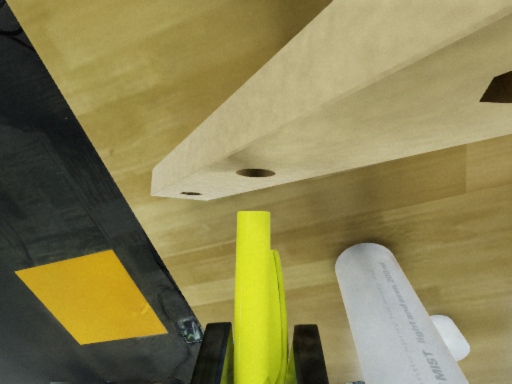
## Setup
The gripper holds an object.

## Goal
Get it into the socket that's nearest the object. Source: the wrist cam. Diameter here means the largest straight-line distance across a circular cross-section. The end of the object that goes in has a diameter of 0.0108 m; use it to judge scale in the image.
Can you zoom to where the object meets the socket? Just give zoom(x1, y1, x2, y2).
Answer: zoom(130, 150, 330, 350)
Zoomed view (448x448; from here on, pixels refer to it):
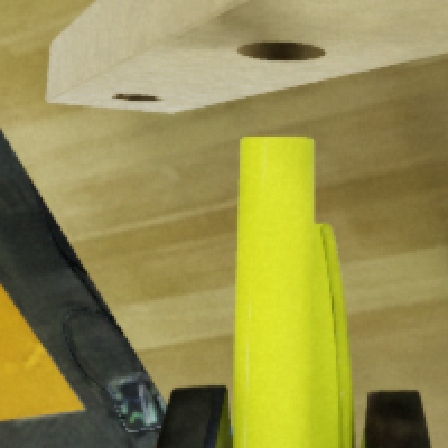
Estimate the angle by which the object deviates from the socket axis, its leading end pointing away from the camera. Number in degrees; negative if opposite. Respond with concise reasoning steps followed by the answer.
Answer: Leading end at (277, 138)
30 mm back along its center line: (276, 354)
If it were straight, that would be at (270, 355)
The difference has a component of 0.9 px away from the camera
At about 2.14 px/mm, that's 0.9 / 2.14 = 0.4 mm
Its rear end leans asin(0.4 / 30) = 1° that way, so its leading end points toward the camera
=> -1
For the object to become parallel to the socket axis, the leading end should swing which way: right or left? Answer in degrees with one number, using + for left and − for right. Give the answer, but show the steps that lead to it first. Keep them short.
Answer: Leading end at (277, 138)
30 mm back along its center line: (276, 354)
If it were straight, that would be at (270, 355)
The difference has a component of 5.4 px right
At about 7.23 px/mm, that's 5.4 / 7.23 = 0.7 mm
Its rear end leans asin(0.7 / 30) = 1° that way, so its leading end points left
=> -1
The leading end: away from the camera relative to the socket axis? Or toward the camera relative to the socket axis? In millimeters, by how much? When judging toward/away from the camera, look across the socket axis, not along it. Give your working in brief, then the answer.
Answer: Leading end at (277, 138), socket at (281, 52)
Gap along the axis ≈ 13.8 mm
Pushed straight in, it lands at (280, 45)
Its miss has a component of 6.9 px toward the camera
Scale that way ≈ 1.45 px/mm
Offset = 6.9 / 1.45 = 4.8 mm
=> Toward, 4.8 mm
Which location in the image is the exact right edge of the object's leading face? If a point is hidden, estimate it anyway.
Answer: (314, 138)
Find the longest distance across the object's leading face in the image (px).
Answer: 73 px
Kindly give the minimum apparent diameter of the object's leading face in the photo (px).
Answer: 4 px
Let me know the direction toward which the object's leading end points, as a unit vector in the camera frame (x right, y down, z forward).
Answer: [0.00, -0.99, 0.13]
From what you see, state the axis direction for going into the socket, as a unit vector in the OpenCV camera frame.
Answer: [0.03, -0.99, 0.15]
